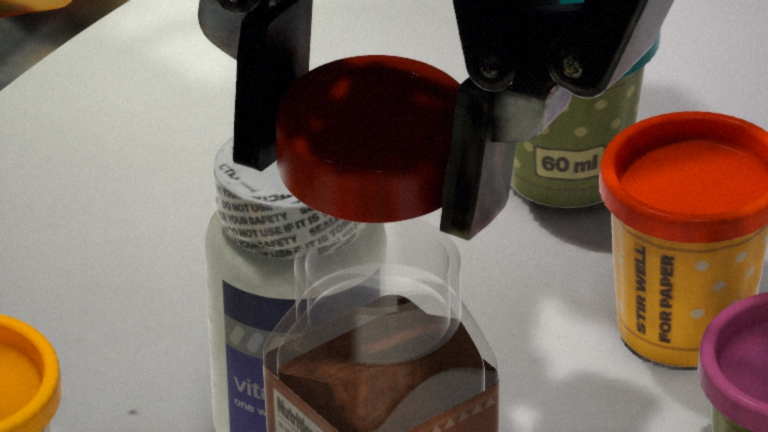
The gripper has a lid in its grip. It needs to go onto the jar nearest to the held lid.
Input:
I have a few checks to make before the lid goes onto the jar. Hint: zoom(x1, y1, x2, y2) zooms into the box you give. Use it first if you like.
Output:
zoom(160, 52, 540, 432)
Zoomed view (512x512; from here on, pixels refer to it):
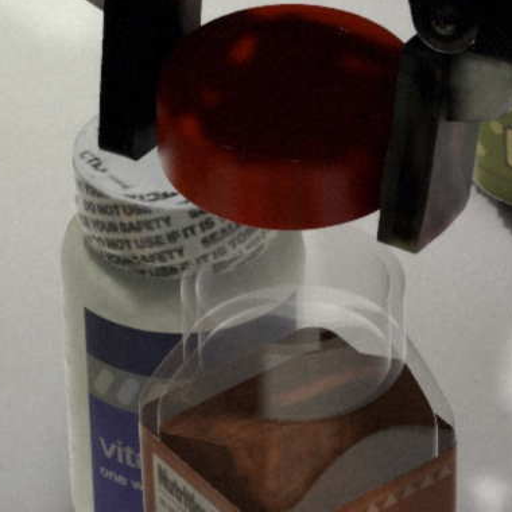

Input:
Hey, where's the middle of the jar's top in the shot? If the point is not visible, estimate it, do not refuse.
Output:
(293, 282)

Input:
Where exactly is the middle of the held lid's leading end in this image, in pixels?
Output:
(291, 146)

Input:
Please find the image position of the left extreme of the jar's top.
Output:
(179, 285)

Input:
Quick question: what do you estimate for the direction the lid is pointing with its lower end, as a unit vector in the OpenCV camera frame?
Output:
[0.00, 0.77, 0.64]

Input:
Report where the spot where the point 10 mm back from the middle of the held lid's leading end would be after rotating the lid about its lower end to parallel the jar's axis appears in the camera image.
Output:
(289, 96)

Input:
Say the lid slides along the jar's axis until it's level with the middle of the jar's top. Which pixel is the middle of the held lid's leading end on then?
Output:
(295, 283)

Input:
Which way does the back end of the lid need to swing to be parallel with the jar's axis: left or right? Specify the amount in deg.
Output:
left, 1 degree

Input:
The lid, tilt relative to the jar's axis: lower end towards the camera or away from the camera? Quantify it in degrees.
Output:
away, 3 degrees

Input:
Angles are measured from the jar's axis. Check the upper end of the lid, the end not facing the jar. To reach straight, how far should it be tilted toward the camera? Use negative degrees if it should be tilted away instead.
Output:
-3°

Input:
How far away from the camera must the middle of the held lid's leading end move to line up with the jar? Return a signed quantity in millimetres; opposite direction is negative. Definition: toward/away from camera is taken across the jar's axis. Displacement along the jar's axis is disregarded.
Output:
0
